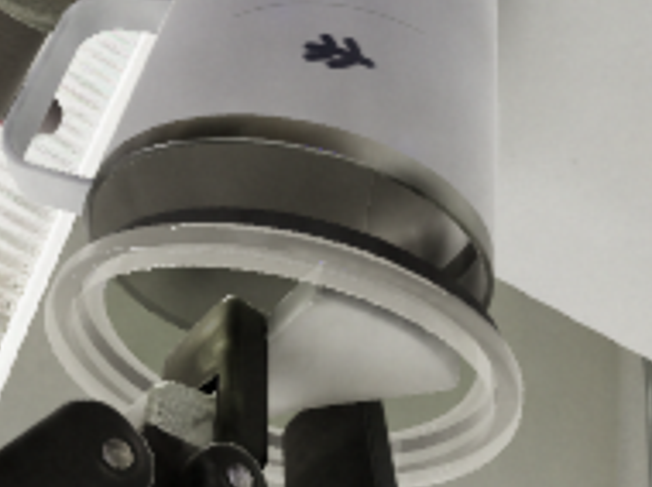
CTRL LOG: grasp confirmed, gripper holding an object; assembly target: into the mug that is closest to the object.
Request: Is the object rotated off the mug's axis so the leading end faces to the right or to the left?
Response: Right
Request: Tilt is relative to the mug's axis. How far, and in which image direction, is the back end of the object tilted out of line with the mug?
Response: 2° to the left
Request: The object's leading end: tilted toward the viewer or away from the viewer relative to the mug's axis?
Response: Away
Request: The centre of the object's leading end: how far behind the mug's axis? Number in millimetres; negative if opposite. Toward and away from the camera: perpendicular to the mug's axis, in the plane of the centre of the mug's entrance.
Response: -5
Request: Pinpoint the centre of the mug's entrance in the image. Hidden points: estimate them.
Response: [281, 277]
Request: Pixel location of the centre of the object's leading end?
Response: [285, 350]
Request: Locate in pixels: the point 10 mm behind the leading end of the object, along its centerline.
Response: [272, 394]
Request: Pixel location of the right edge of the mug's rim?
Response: [476, 318]
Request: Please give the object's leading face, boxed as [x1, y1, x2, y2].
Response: [81, 204, 506, 444]
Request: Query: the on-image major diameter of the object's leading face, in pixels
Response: 436 px
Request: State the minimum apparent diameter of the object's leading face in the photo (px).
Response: 221 px
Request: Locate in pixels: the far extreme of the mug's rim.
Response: [264, 357]
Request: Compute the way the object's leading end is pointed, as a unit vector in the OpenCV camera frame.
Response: [0.27, -0.67, 0.69]
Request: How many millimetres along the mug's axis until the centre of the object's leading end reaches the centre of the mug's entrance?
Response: 19 mm
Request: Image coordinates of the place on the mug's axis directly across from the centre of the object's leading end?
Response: [262, 356]
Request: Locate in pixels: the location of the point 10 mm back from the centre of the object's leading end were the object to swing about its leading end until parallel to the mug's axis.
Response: [274, 396]
